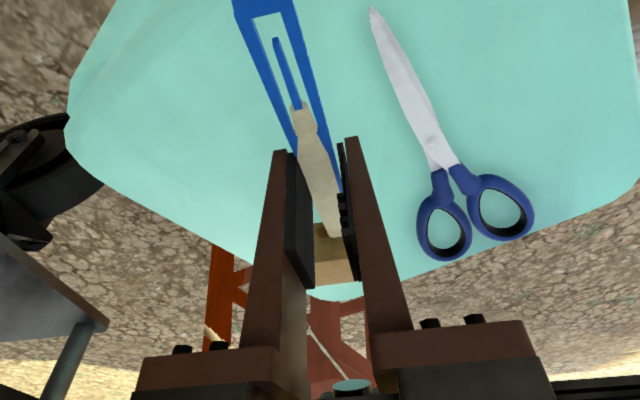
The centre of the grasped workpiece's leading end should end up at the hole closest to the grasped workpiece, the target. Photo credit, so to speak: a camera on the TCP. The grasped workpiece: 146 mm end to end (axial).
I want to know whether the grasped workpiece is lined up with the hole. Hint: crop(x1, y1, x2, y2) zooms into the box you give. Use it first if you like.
crop(310, 160, 410, 260)
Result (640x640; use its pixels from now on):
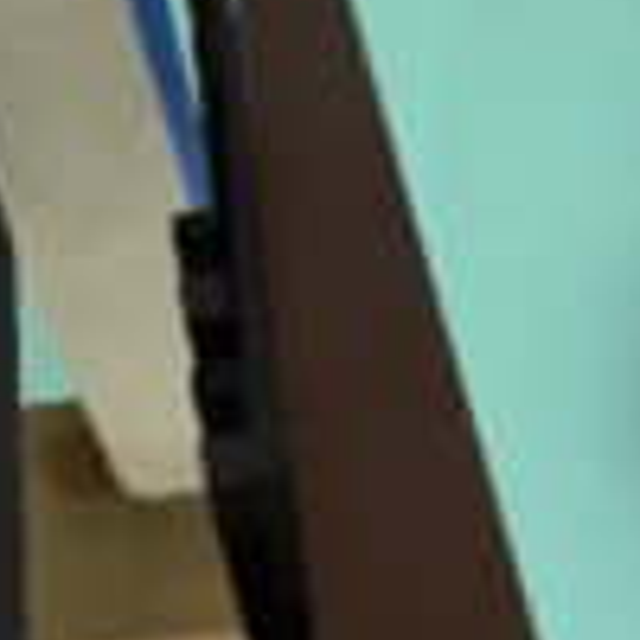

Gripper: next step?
Tilt the grasped workpiece's back end 5 deg to the right and 5 deg away from the viewer, pivoting on its leading end. Move the grasped workpiece 6.3 mm to the left and 3.3 mm away from the viewer. Then guide it straight in.

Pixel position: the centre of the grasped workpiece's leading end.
(203, 470)

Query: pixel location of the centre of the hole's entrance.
(121, 457)

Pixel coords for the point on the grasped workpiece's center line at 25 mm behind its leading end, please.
(159, 345)

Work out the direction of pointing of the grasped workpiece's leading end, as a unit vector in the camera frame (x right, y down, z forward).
[0.18, 0.43, 0.88]

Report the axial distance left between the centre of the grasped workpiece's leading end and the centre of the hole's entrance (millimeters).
2.6 mm

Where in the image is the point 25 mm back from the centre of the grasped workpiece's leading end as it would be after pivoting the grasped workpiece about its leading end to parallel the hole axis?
(189, 313)

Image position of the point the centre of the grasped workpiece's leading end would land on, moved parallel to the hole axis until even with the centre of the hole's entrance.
(204, 484)
